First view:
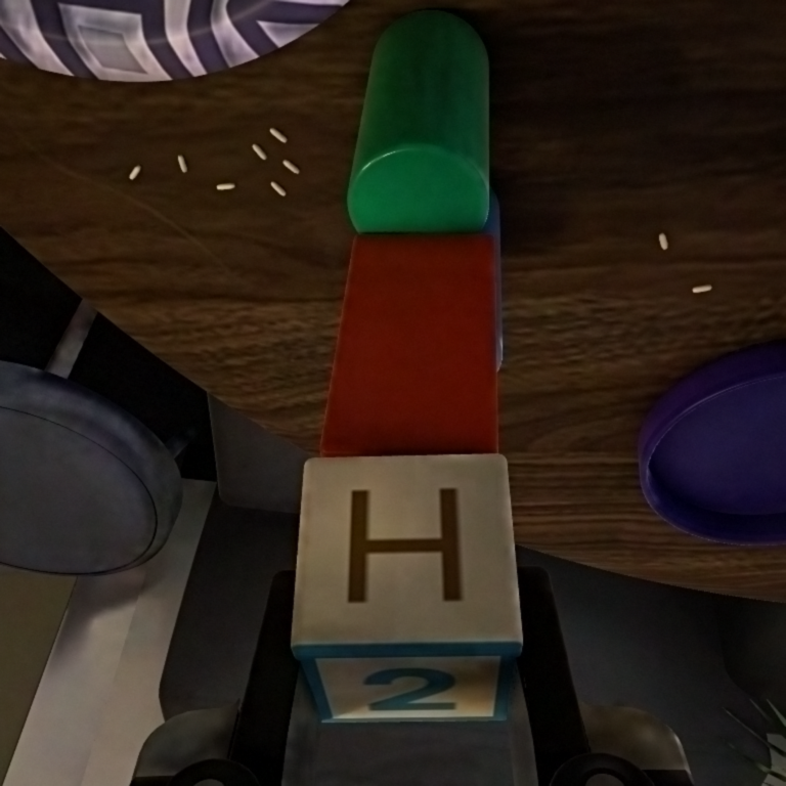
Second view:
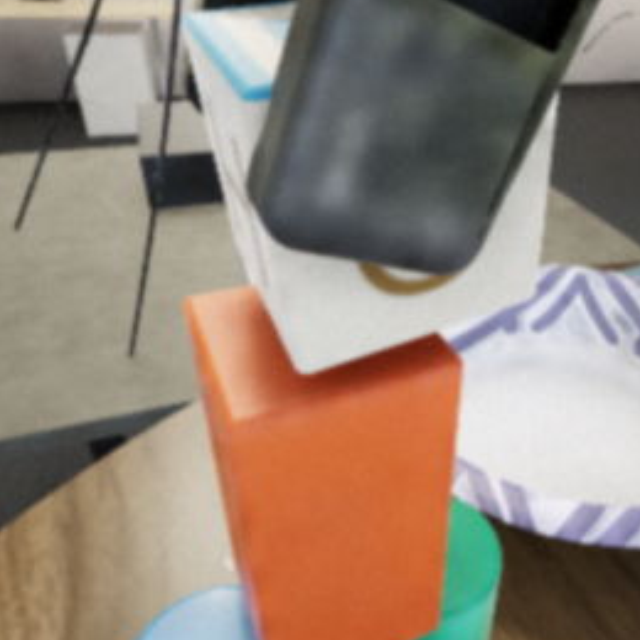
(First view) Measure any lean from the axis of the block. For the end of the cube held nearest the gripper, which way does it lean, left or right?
right

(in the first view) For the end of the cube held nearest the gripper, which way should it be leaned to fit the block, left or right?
left

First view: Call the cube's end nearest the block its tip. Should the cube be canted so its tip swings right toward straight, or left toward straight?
Right

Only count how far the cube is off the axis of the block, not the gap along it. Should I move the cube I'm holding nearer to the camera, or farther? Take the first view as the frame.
I should move it farther.

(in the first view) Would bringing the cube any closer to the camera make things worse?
Yes

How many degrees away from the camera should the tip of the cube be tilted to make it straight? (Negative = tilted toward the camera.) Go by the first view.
5°
